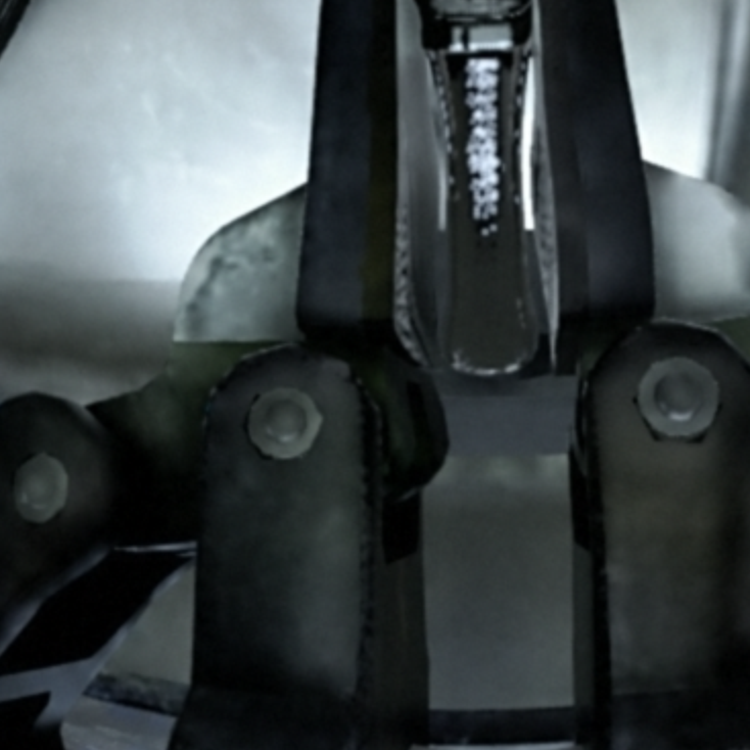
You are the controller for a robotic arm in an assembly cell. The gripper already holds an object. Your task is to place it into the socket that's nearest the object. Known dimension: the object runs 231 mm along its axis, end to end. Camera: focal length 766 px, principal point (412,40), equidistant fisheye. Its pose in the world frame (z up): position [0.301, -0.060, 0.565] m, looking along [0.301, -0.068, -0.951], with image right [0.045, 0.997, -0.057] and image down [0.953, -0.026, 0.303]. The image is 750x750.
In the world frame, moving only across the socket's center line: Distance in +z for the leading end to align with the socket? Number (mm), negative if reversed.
-3
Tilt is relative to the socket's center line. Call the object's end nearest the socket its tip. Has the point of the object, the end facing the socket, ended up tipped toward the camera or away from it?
Away from it
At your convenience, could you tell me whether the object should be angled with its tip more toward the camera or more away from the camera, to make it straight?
Toward
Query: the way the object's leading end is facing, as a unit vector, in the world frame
[0.86, 0.02, -0.50]
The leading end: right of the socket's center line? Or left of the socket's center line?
Left
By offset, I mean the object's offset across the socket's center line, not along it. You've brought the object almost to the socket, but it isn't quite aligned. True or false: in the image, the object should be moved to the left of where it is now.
False
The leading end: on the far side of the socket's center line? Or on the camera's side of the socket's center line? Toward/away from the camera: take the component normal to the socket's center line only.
Camera's side
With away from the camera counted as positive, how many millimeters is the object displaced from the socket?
-4 mm
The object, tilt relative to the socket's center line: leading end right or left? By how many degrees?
Right, 1°
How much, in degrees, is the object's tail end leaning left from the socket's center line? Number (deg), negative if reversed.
1
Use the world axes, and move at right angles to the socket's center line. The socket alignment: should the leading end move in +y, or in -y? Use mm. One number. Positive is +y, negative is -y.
6
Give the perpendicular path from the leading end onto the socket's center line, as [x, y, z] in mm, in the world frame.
[-1.8, 5.9, -3.3]
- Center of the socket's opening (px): (512,354)
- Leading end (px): (488,359)
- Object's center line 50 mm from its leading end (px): (487,267)
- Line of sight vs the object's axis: 18°
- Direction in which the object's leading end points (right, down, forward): [0.09, 0.67, 0.74]
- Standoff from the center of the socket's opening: 7 mm
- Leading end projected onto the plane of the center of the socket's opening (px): (488,370)
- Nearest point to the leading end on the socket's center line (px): (514,343)
